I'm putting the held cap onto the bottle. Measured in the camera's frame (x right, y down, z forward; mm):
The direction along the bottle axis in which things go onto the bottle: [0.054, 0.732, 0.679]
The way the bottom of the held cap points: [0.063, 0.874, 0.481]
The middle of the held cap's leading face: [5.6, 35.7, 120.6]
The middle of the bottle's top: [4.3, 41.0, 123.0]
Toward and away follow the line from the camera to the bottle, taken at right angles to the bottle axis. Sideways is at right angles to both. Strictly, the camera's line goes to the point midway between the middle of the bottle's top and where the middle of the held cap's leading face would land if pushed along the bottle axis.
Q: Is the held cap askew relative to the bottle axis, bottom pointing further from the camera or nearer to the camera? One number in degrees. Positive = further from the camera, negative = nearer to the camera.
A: -14
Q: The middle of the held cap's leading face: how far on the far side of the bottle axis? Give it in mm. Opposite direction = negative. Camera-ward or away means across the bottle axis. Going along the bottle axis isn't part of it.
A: +1.8
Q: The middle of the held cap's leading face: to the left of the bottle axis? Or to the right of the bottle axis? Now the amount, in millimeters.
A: 1.6 mm right
